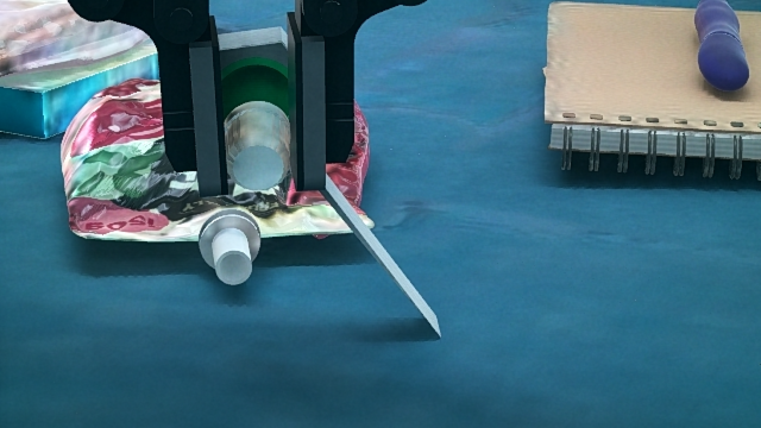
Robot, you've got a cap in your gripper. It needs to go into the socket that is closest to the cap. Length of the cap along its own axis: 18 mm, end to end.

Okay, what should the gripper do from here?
Swing the cap's back end 13 degrees to the near side, pivoting on its leading end. Shift the cap 4.2 mm to the near side. Then guide it straight in.
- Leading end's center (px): [256, 130]
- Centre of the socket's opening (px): [254, 105]
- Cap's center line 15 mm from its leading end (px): [257, 161]
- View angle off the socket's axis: 15 degrees
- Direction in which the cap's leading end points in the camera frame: [-0.07, -0.52, 0.85]
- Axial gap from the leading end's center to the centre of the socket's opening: 7.1 mm
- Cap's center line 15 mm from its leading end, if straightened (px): [256, 148]
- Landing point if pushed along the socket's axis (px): [256, 122]
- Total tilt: 13 degrees
